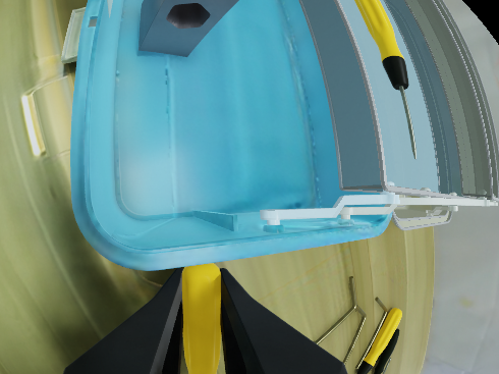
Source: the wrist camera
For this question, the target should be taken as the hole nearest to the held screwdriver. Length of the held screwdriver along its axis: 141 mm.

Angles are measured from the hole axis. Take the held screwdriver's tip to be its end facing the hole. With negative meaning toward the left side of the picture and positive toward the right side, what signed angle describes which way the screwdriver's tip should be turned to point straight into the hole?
-4°
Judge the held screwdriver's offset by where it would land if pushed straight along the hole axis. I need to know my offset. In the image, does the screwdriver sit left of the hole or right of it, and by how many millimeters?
Left of it, 2.1 mm
